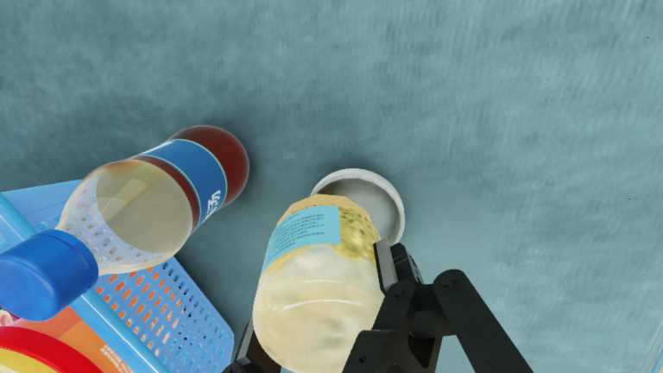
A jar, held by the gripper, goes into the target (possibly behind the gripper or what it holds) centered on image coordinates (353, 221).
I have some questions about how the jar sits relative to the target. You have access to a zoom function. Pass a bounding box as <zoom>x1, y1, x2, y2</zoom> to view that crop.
<zoom>210, 133, 450, 373</zoom>
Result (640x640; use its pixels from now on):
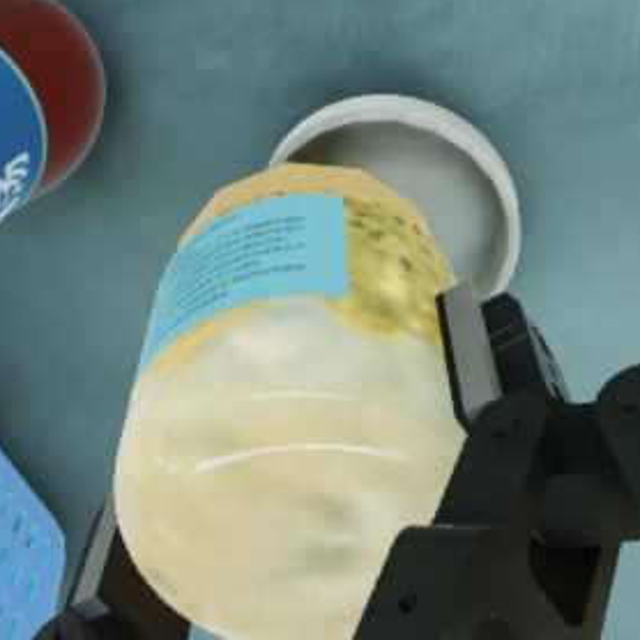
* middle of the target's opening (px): (382, 235)
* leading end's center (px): (309, 280)
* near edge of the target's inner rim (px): (414, 124)
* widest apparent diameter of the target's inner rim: 248 px
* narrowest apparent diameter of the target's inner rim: 218 px
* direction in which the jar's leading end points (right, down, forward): [-0.02, -0.44, 0.90]
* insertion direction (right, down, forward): [0.16, -0.37, 0.91]
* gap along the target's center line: 26.8 mm
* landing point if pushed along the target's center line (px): (326, 228)

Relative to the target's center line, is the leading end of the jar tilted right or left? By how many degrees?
left, 10°
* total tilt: 11°
